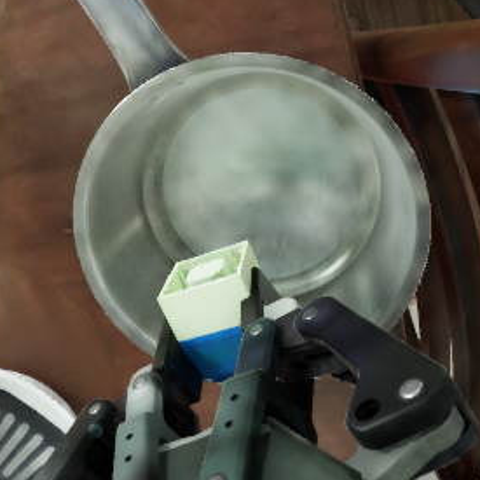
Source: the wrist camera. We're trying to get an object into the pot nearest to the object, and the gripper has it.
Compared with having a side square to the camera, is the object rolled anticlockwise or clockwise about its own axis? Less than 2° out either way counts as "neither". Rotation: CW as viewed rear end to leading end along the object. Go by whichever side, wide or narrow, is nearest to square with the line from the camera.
anticlockwise

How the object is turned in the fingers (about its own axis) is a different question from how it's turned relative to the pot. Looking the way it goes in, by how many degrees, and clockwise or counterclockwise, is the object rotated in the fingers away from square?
It's rotated 11° clockwise away from square.

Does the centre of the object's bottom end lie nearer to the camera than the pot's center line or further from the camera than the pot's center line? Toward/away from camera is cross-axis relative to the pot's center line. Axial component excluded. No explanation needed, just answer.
further

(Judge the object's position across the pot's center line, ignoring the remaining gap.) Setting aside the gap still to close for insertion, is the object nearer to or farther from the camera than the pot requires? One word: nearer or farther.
farther

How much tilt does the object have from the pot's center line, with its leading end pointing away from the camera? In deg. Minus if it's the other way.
0

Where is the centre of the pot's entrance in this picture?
[246, 240]

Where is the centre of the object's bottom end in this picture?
[229, 291]

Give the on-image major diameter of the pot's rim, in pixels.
345 px

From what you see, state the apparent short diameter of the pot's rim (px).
319 px

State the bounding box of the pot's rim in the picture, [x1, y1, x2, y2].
[79, 61, 422, 382]

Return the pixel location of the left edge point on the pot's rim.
[81, 190]

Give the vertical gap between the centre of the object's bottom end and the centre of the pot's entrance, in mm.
9.7 mm

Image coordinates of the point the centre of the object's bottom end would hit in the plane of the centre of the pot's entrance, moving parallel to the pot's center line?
[232, 281]
